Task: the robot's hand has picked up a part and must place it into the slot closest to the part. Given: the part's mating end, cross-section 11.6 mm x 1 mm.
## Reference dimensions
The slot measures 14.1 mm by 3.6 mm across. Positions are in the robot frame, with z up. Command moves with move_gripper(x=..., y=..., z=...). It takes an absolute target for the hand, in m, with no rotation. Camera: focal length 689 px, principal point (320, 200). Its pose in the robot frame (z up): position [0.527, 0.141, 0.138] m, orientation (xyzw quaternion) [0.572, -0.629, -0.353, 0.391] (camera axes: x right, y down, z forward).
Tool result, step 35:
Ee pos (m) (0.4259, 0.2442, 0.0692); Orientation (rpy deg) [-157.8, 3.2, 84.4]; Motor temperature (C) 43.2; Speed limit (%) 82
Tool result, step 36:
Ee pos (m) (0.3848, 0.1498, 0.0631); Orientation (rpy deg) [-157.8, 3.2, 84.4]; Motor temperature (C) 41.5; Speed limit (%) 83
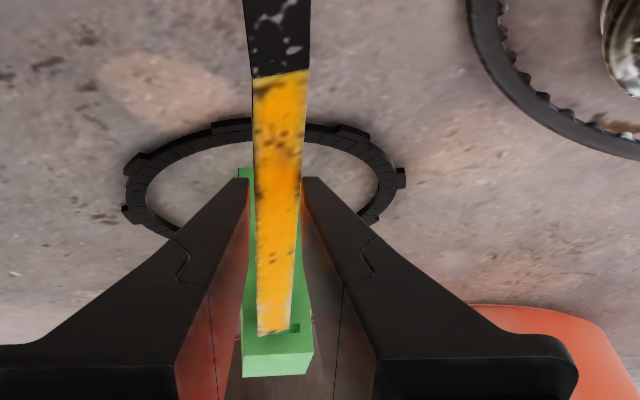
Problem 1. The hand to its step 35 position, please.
move_gripper(x=0.4259, y=0.2442, z=0.0692)
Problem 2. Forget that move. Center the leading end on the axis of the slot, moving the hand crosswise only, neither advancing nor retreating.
move_gripper(x=0.3843, y=0.1466, z=0.0603)
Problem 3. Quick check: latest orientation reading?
[-157.8, 3.2, 84.4]
